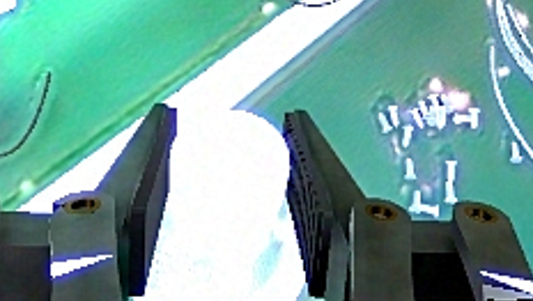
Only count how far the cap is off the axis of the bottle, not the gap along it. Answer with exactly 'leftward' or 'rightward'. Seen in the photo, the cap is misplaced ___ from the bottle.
leftward

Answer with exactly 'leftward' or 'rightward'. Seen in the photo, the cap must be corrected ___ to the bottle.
rightward

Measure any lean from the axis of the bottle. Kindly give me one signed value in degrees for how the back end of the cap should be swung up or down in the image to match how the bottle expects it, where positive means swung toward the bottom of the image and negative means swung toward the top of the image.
+13.2°

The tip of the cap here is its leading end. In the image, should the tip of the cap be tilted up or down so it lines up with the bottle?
up
